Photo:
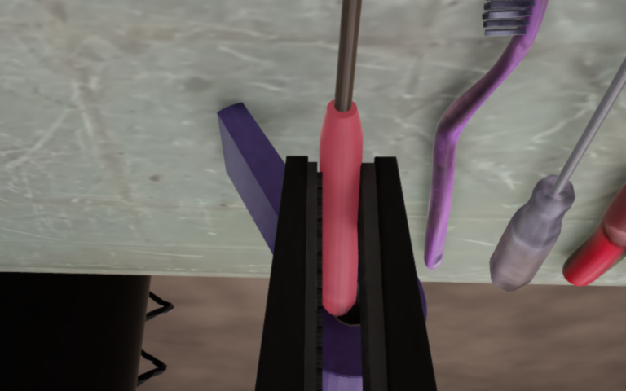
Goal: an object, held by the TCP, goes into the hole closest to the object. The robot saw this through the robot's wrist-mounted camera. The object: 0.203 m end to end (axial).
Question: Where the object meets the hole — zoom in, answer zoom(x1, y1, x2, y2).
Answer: zoom(260, 240, 400, 380)
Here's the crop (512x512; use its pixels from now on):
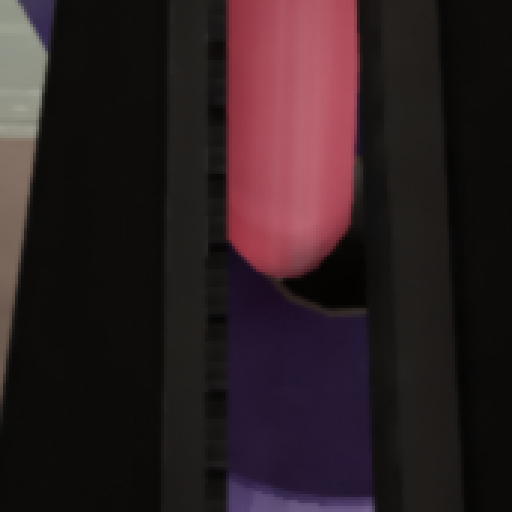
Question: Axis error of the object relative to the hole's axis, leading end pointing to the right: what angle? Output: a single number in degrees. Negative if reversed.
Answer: 2
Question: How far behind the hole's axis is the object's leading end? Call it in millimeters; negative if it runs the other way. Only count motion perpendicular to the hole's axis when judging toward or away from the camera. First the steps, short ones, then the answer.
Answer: Leading end at x=283, y=238, hole at x=339, y=233
Gap along the axis ≈ 2.0 mm
Pushed straight in, it lands at x=281, y=248
Its miss has a component of 23.5 px toward the viewer
Scale that way ≈ 12.55 px/mm
Offset = 23.5 / 12.55 = 1.9 mm
Answer: -1.9
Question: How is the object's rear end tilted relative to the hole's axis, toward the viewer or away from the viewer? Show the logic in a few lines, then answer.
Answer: Leading end at x=283, y=238
20 mm back along its center line: x=292, y=80
If it were straight, that would be at x=297, y=126
The difference has a component of 45.9 px away from the viewer
At about 13.44 px/mm, that's 45.9 / 13.44 = 3.4 mm
Its rear end leans asin(3.4 / 20) = 10° that way, so its leading end points toward the viewer
Answer: Away
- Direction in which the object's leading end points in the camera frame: [-0.01, 0.65, 0.76]
